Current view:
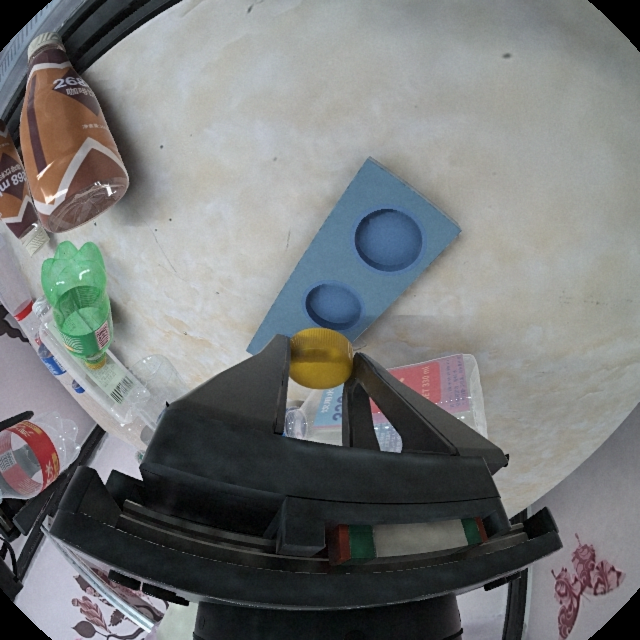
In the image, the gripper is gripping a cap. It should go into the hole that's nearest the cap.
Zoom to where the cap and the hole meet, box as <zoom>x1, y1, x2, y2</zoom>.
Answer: <zoom>270, 240, 440, 410</zoom>
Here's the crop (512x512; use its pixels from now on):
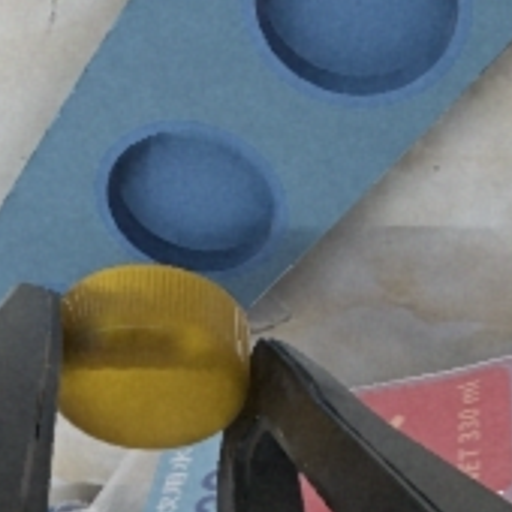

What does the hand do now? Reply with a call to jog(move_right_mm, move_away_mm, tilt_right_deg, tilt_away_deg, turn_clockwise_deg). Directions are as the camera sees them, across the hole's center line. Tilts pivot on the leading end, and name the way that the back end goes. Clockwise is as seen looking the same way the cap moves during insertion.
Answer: jog(-1.3, 2.5, -11, 2, 0)

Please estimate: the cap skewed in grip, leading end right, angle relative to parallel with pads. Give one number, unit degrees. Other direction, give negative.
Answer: 1.1

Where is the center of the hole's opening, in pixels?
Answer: (189, 206)

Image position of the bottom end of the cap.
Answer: (149, 337)

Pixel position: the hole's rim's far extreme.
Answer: (167, 266)

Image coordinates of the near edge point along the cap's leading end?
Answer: (175, 266)

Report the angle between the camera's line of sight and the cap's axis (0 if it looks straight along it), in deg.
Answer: 46.6

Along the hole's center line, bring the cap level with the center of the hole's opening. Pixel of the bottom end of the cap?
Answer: (199, 197)
